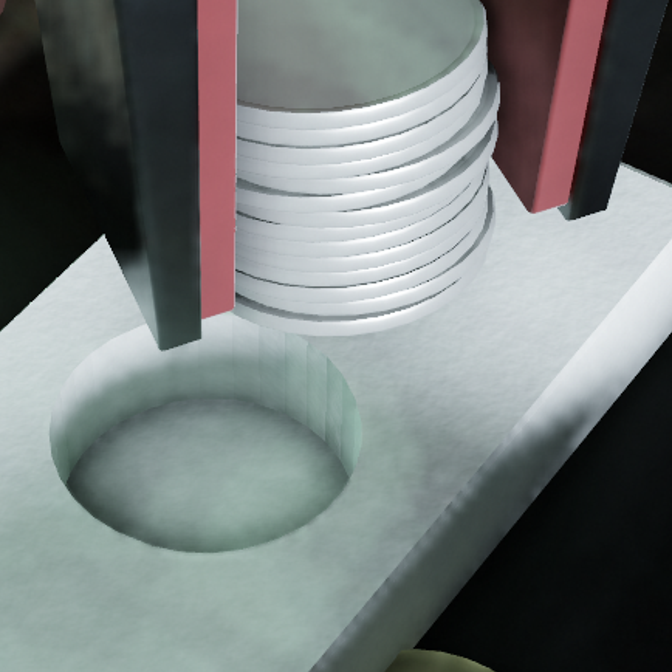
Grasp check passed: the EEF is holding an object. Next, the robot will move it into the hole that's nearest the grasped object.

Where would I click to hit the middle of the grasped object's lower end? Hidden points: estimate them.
(338, 238)
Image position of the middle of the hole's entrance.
(203, 427)
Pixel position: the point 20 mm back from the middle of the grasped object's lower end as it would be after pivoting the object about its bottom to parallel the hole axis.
(343, 59)
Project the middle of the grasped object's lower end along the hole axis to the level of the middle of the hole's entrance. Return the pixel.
(334, 394)
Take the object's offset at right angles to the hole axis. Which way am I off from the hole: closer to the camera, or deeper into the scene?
Deeper into the scene.
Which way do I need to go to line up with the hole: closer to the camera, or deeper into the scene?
Closer to the camera.
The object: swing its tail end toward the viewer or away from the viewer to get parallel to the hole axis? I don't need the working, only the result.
toward
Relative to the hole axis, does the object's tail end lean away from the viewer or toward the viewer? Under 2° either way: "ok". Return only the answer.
away
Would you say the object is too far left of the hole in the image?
No
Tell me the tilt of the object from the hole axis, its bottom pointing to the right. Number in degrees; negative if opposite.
3.6
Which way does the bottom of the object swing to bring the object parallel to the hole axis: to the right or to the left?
left
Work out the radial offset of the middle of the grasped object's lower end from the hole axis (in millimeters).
12.4 mm
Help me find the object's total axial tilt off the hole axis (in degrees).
9.3°
